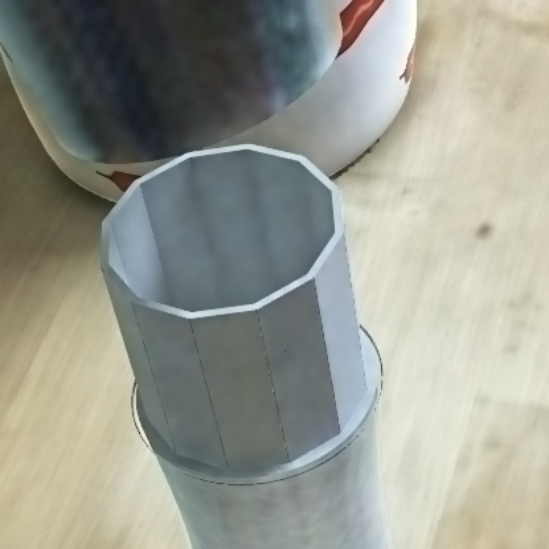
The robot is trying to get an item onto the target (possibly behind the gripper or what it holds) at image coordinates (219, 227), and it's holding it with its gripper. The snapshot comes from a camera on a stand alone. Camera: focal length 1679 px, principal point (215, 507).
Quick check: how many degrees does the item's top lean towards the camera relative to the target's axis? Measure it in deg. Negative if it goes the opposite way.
-12
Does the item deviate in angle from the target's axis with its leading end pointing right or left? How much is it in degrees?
8 degrees right
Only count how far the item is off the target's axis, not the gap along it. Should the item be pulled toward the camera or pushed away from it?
pulled
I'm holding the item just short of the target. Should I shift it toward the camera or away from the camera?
I should shift it toward the camera.
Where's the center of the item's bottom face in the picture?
(196, 77)
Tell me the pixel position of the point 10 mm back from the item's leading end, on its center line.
(174, 20)
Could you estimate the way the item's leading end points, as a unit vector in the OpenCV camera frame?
[0.33, 0.72, 0.61]
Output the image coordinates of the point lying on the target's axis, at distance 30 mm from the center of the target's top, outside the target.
(187, 84)
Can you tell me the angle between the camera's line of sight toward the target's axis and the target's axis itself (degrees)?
48
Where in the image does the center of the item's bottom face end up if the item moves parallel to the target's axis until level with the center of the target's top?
(226, 215)
